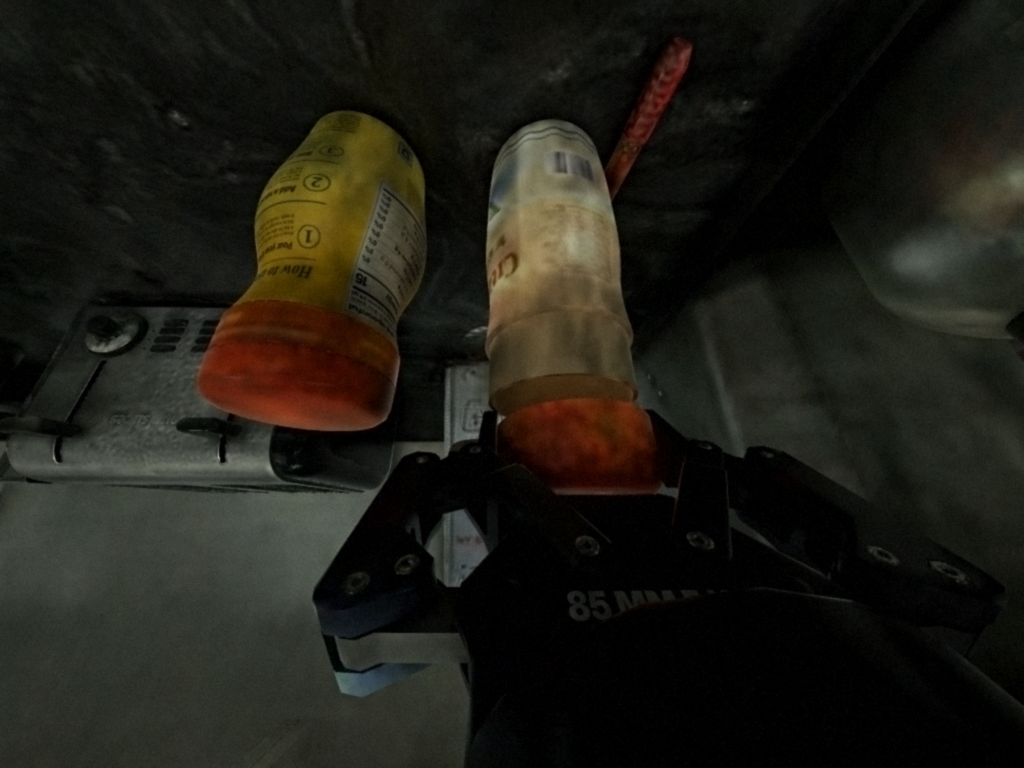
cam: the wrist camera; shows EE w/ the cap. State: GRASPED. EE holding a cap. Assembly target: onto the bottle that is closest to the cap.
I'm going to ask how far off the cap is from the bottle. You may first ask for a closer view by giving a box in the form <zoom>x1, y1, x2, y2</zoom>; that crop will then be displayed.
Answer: <zoom>450, 260, 740, 550</zoom>
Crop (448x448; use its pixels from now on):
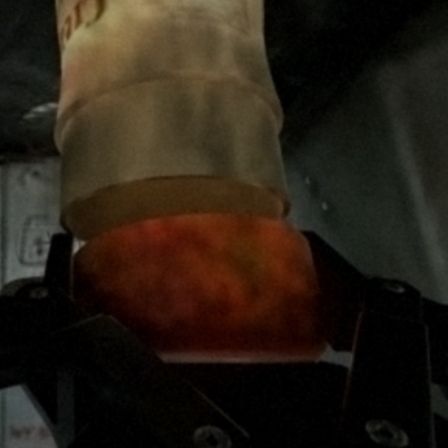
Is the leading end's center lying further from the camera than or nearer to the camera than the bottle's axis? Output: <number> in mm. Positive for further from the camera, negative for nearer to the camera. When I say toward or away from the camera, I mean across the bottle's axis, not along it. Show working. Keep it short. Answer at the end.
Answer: Leading end at [185, 262], bottle at [170, 221]
Gap along the axis ≈ 9.6 mm
Pushed straight on, it lands at [183, 234]
Its miss has a component of 13.7 px further from the camera
Scale that way ≈ 0.97 px/mm
Offset = 13.7 / 0.97 = 14.1 mm
Answer: 14.1
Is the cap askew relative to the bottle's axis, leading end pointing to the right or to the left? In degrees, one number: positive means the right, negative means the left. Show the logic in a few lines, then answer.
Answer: Leading end at [185, 262]
20 mm back along its center line: [192, 324]
If it were straight, that would be at [190, 325]
The difference has a component of 1.7 px to the right
At about 3.28 px/mm, that's 1.7 / 3.28 = 0.5 mm
Its tail end leans asin(0.5 / 20) = 1° that way, so its leading end points to the left
Answer: -1
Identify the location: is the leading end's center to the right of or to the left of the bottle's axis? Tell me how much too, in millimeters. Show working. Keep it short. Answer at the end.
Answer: Leading end at [185, 262], bottle at [170, 221]
Gap along the axis ≈ 9.6 mm
Pushed straight on, it lands at [183, 234]
Its miss has a component of 11.4 px to the right
Scale that way ≈ 3.14 px/mm
Offset = 11.4 / 3.14 = 3.6 mm
Answer: 3.6 mm right
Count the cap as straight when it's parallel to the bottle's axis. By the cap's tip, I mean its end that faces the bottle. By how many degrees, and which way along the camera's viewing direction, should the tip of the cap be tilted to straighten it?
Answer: 5° toward the camera
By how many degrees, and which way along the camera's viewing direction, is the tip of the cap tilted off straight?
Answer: 5° away from the camera
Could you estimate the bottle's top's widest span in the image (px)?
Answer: 230
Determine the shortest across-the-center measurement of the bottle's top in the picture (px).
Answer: 76
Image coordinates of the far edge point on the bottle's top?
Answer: [174, 252]
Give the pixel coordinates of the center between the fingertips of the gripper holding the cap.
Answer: [177, 249]
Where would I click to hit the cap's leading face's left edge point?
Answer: [73, 271]
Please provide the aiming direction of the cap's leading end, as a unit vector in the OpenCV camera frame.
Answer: [-0.01, -0.88, 0.48]
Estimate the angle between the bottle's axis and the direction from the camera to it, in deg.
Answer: 71
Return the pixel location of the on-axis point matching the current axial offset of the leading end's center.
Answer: [173, 252]
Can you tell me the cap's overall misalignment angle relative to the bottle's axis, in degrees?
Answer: 6
